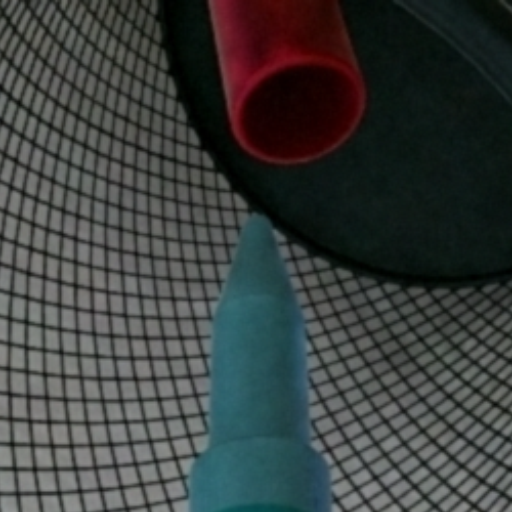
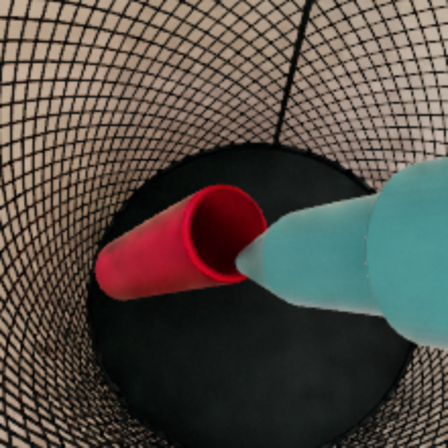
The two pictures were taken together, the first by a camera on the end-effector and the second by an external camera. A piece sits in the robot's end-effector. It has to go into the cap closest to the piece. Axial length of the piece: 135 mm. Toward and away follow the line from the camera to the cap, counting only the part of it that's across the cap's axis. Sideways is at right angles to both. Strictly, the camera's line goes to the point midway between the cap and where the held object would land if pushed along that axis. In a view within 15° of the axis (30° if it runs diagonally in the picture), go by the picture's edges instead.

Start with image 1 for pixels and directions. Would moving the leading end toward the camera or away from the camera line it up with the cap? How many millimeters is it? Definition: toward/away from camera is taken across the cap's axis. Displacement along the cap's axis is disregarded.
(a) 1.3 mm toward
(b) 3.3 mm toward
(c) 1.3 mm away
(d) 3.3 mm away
b
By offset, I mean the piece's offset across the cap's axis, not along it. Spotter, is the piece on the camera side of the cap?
No
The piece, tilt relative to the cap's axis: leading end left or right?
Right
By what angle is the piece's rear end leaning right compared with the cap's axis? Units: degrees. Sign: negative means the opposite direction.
-10
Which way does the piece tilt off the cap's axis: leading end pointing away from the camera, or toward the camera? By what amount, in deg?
Toward, 1°
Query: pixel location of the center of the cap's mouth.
(299, 112)
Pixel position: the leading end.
(257, 221)
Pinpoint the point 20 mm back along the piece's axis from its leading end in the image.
(258, 360)
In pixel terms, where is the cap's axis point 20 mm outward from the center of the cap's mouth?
(330, 237)
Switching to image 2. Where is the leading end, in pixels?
(244, 262)
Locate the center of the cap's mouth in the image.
(228, 232)
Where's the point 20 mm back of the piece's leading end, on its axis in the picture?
(330, 257)
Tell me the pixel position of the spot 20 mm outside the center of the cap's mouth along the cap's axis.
(313, 207)
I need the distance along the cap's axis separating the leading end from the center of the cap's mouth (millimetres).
11.6 mm
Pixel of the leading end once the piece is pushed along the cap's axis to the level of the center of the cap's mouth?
(201, 273)
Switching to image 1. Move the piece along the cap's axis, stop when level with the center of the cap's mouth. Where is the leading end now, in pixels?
(241, 151)
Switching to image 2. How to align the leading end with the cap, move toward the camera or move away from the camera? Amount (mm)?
Away, 7.0 mm
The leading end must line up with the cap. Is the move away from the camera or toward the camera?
Away
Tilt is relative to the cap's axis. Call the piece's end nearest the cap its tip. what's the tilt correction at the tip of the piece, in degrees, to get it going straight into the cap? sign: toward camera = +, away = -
+9°
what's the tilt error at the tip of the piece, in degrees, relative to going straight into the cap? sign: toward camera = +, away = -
-9°
